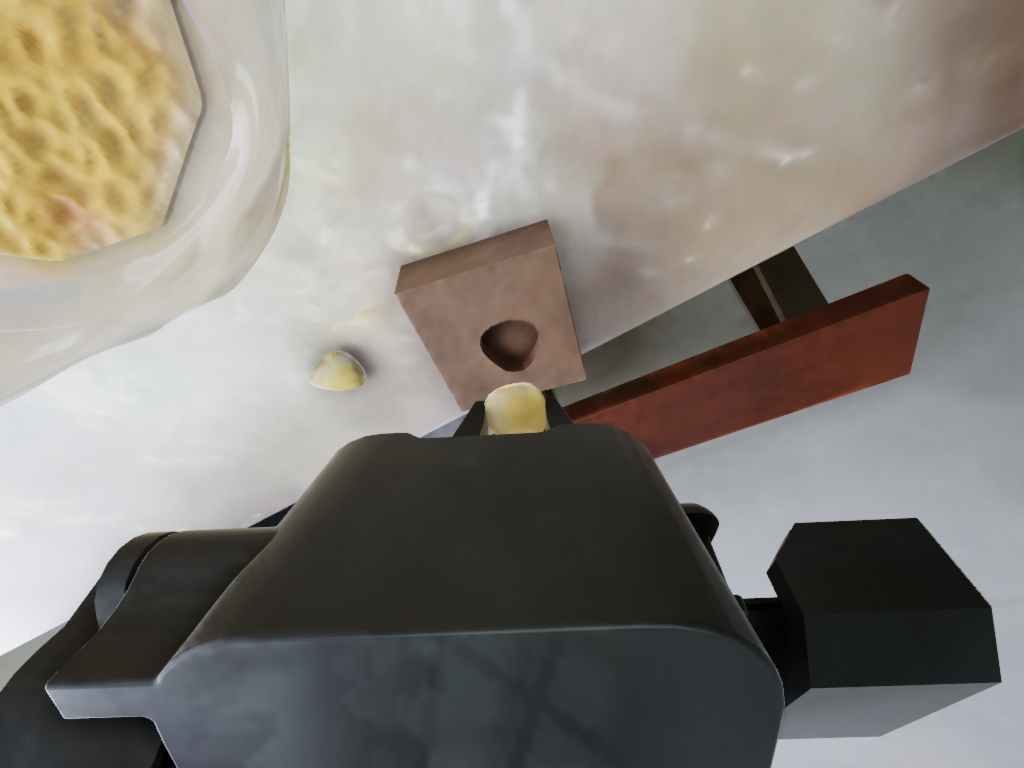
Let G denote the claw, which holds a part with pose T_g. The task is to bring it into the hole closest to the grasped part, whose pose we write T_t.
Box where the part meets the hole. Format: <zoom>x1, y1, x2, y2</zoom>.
<zoom>420, 280, 610, 470</zoom>
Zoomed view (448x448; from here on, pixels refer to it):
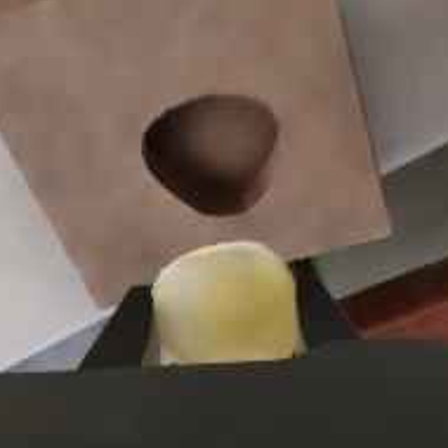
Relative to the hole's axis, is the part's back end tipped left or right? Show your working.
Leading end at (231, 302)
10 mm back along its center line: (233, 337)
If it were straight, that would be at (237, 346)
The difference has a component of 2.7 px left
At about 6.14 px/mm, that's 2.7 / 6.14 = 0.4 mm
Its back end leans asin(0.4 / 10) = 2° that way, so its leading end points right
Answer: Left
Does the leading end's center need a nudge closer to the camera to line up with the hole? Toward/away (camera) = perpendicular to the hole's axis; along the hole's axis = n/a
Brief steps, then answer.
Leading end at (231, 302), hole at (217, 158)
Gap along the axis ≈ 32.7 mm
Pushed straight in, it lands at (217, 179)
Its miss has a component of 20.8 px farther from the camera
Scale that way ≈ 4.03 px/mm
Offset = 20.8 / 4.03 = 5.2 mm
Answer: Yes
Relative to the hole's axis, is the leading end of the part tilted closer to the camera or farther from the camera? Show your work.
Leading end at (231, 302)
10 mm back along its center line: (233, 337)
If it were straight, that would be at (237, 346)
The difference has a component of 8.6 px closer to the camera
At about 4.02 px/mm, that's 8.6 / 4.02 = 2.1 mm
Its back end leans asin(2.1 / 10) = 12° that way, so its leading end points farther from the camera
Answer: Farther
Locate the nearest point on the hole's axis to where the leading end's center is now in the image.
(232, 280)
